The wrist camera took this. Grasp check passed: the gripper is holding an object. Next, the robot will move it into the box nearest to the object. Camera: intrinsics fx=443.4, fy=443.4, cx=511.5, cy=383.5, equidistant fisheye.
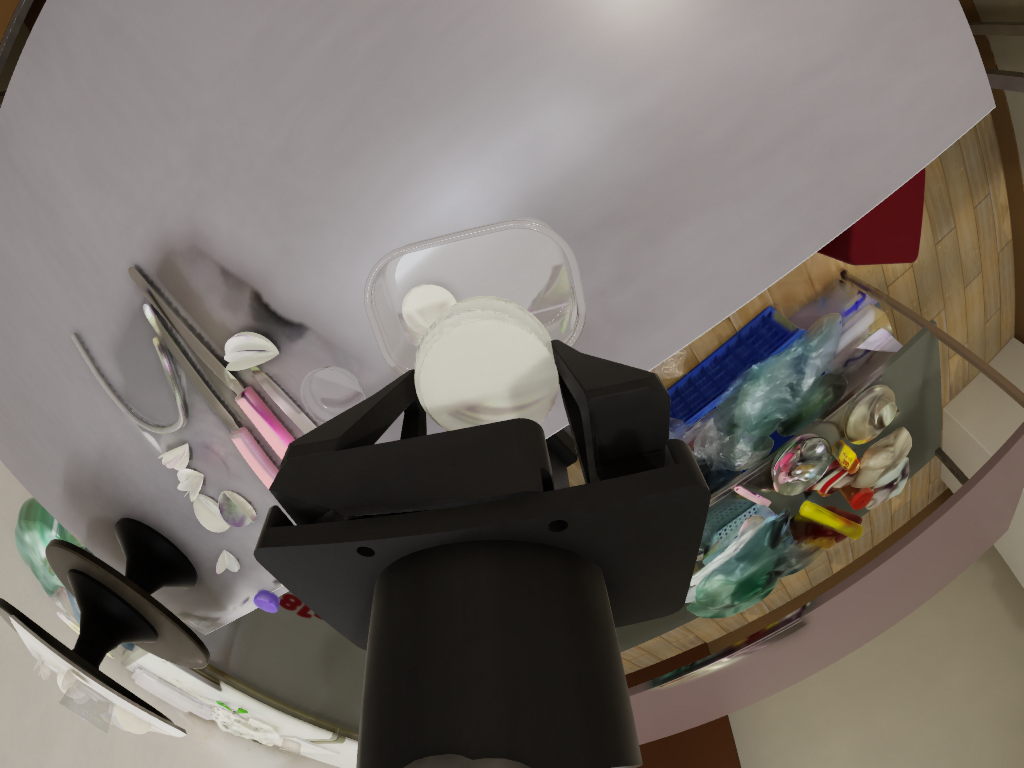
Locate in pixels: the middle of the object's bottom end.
(487, 352)
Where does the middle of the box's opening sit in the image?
(473, 310)
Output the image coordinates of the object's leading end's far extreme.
(480, 403)
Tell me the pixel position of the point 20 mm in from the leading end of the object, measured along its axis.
(485, 372)
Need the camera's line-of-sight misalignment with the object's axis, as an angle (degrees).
23
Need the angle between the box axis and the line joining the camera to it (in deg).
22
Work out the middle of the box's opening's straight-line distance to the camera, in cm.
28.3 cm
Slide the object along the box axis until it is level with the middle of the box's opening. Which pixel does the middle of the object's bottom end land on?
(492, 285)
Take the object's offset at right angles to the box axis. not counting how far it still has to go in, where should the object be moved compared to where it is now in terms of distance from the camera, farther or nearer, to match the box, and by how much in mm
farther, 18.0 mm
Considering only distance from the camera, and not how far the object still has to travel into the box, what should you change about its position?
Move it farther from the camera
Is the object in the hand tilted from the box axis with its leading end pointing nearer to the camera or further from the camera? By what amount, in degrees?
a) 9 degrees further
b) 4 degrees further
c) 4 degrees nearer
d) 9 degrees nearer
b
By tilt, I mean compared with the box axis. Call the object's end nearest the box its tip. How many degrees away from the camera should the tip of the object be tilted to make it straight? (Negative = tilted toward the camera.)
-4°
